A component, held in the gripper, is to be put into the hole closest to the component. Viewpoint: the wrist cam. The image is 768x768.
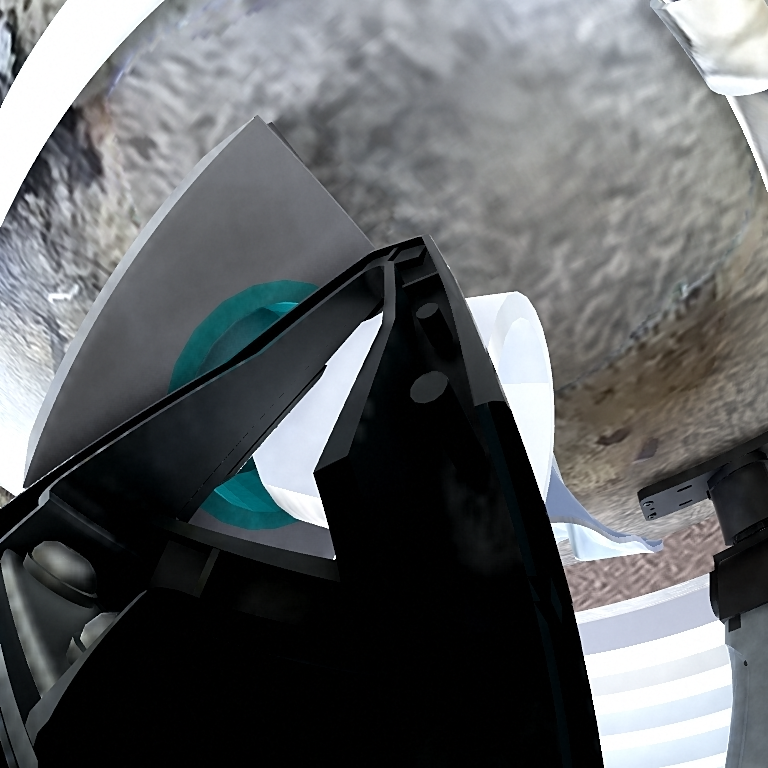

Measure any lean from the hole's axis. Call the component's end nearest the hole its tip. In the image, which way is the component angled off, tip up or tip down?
Tip down
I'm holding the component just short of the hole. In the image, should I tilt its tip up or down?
Up
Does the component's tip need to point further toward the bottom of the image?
No
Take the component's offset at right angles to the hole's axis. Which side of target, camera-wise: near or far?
Far.
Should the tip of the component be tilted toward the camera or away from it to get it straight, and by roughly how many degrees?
Away from the camera, 2°
